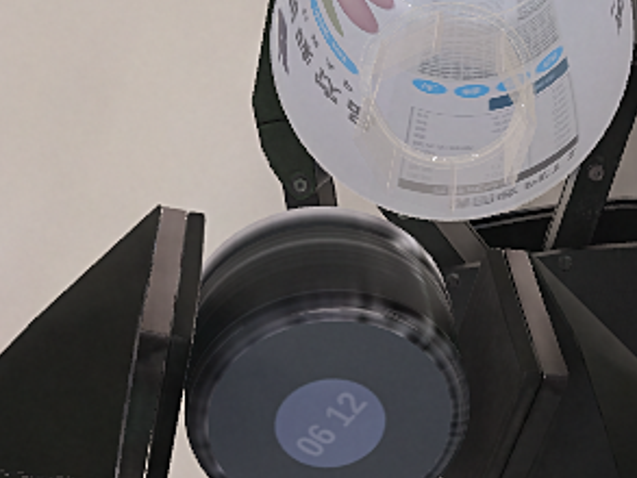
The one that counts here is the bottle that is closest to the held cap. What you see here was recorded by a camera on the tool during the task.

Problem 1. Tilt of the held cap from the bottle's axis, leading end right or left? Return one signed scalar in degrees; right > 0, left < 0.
-12
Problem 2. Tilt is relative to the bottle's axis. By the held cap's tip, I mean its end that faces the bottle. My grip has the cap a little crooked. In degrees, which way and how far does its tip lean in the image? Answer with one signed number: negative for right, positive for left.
12°
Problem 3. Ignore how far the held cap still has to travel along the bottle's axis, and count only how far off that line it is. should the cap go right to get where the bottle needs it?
yes
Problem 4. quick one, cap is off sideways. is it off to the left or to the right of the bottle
to the left
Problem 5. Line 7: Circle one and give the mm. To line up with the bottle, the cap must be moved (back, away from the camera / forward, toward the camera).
Forward, toward the camera, 11.9 mm
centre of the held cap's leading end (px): x=317, y=326
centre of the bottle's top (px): x=444, y=132
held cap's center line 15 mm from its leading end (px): x=327, y=397
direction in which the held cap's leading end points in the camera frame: [-0.07, -0.33, 0.94]
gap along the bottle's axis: 36.1 mm
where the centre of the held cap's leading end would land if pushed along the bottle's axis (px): x=353, y=190
